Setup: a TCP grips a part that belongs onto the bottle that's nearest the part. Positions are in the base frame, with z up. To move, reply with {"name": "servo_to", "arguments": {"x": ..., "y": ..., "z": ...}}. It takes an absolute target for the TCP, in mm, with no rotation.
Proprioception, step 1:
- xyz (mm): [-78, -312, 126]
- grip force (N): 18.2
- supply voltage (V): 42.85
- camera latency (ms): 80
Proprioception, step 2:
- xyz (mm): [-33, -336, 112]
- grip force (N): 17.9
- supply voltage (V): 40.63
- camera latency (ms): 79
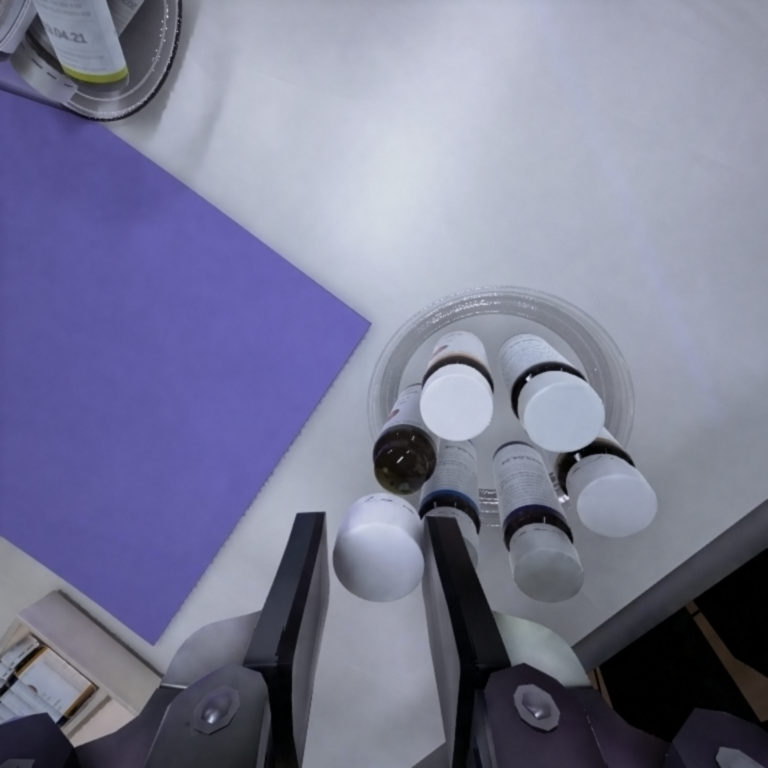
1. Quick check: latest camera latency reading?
79 ms

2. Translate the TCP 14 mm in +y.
{"name": "servo_to", "arguments": {"x": -33, "y": -322, "z": 112}}

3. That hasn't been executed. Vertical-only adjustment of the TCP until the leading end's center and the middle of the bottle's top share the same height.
{"name": "servo_to", "arguments": {"x": -33, "y": -336, "z": 81}}
